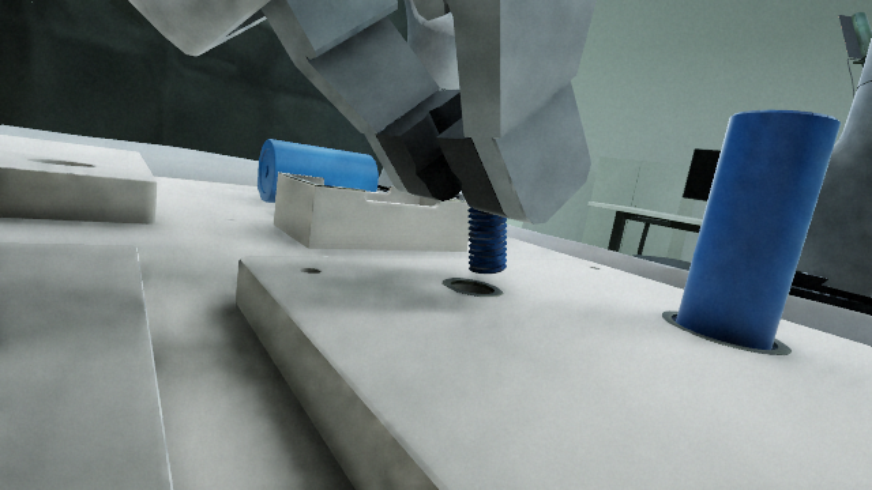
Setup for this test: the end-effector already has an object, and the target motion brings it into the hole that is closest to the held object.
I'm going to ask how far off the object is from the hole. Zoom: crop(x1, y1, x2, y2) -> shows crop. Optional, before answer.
crop(410, 170, 550, 310)
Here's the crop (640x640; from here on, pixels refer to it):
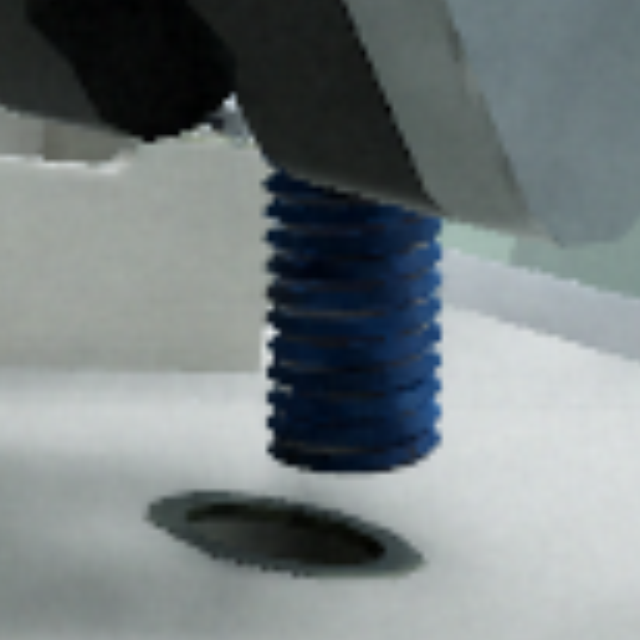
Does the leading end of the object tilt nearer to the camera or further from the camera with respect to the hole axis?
Further
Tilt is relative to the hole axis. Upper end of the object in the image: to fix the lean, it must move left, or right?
right
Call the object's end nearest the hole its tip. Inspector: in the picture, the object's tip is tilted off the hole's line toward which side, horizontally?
Right
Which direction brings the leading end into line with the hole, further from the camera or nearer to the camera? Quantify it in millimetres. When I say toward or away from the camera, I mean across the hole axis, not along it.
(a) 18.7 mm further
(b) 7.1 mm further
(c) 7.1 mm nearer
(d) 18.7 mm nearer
c
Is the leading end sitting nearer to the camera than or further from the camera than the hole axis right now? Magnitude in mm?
Further, 7.1 mm
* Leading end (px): (353, 446)
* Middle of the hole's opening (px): (284, 533)
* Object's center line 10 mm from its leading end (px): (352, 240)
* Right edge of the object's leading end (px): (442, 448)
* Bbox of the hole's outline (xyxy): [184, 504, 385, 565]
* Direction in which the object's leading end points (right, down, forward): [0.03, 0.96, 0.28]
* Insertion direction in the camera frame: [-0.16, 0.97, 0.17]
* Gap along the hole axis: 3.0 mm
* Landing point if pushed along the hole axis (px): (342, 506)
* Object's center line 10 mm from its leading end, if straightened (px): (391, 238)
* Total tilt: 12.7 degrees
